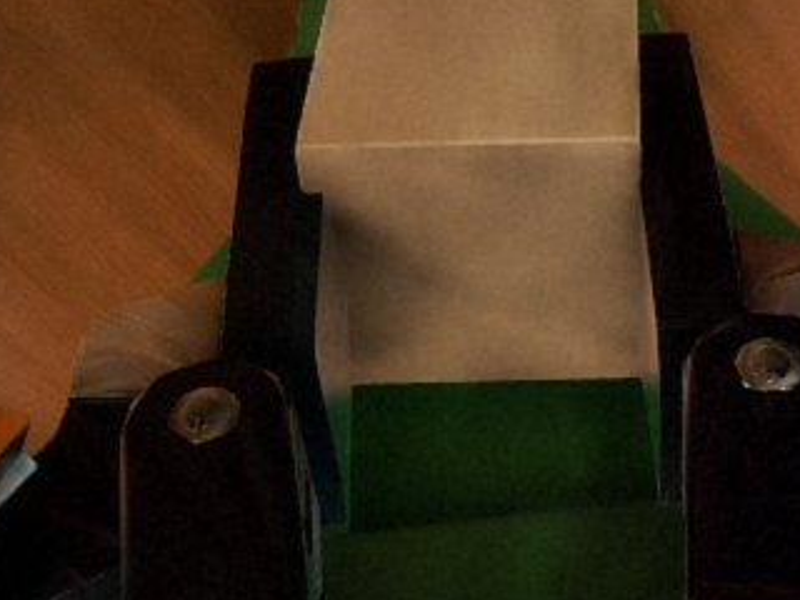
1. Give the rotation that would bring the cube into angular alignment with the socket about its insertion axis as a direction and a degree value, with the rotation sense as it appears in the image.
anticlockwise 6 deg
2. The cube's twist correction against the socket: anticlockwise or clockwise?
The twist correction is anticlockwise.
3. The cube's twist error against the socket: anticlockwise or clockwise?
The twist error is clockwise.
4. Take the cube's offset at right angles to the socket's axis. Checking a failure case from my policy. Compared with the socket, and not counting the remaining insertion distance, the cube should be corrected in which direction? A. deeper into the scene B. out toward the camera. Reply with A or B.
B
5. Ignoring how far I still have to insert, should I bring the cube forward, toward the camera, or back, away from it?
I should bring it forward.
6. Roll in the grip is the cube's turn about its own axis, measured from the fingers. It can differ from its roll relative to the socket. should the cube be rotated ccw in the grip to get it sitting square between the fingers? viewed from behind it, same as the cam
yes
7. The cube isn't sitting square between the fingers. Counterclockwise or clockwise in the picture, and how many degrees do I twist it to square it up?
Counterclockwise, 5°
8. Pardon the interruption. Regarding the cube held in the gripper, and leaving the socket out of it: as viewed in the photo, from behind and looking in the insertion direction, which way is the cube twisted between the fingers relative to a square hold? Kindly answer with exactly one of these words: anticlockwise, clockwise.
clockwise
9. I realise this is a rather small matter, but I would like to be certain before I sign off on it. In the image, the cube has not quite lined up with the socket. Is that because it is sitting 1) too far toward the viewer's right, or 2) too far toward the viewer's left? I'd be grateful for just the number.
1
